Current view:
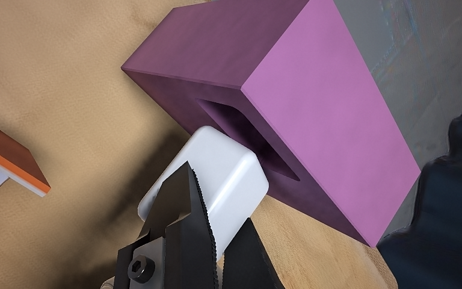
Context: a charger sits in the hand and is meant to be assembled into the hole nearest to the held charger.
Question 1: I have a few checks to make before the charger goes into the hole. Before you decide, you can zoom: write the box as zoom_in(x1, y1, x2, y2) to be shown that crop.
zoom_in(100, 10, 320, 230)
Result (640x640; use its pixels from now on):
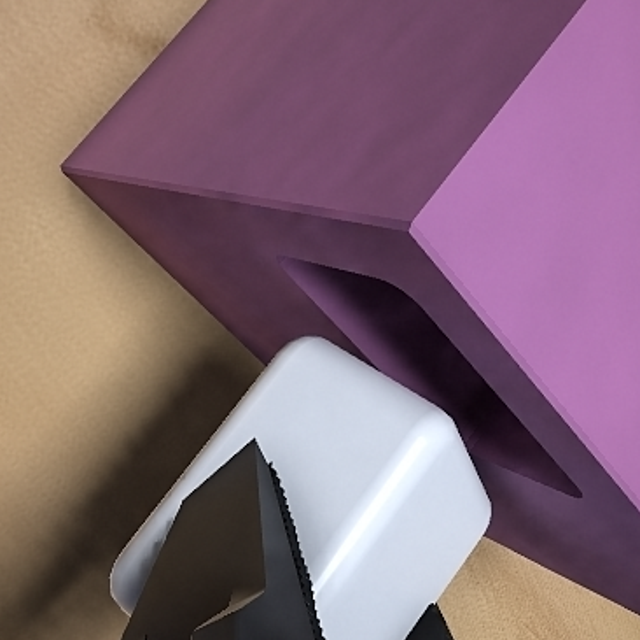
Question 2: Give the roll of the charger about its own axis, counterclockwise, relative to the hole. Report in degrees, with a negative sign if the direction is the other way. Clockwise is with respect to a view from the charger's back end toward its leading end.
-29
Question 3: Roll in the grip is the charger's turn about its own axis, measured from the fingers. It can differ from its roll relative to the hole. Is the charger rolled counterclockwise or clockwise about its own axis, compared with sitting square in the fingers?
clockwise
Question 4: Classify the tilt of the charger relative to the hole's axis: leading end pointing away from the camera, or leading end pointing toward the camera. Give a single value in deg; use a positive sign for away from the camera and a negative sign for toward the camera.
0
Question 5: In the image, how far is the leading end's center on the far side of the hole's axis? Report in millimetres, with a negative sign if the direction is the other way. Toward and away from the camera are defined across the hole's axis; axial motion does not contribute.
14.3
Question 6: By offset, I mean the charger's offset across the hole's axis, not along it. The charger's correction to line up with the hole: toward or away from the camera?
Toward
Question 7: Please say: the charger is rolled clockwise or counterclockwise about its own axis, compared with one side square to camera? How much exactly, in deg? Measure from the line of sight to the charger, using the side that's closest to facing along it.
counterclockwise, 24 degrees
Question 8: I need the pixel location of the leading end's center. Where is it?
[410, 418]
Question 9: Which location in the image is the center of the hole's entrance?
[430, 379]
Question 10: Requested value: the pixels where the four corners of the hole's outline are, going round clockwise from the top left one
[266, 251], [401, 283], [593, 505], [451, 445]
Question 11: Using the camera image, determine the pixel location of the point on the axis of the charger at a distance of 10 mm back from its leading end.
[362, 483]
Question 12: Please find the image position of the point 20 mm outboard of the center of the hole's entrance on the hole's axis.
[321, 524]
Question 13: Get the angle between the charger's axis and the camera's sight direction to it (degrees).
78 degrees
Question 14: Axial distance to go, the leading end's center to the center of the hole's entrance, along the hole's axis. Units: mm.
1.9 mm
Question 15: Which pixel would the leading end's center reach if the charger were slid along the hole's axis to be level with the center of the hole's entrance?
[420, 406]
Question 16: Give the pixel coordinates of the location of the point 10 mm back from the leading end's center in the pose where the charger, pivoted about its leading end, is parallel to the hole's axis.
[362, 483]
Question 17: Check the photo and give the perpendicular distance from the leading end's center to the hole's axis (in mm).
14.3 mm
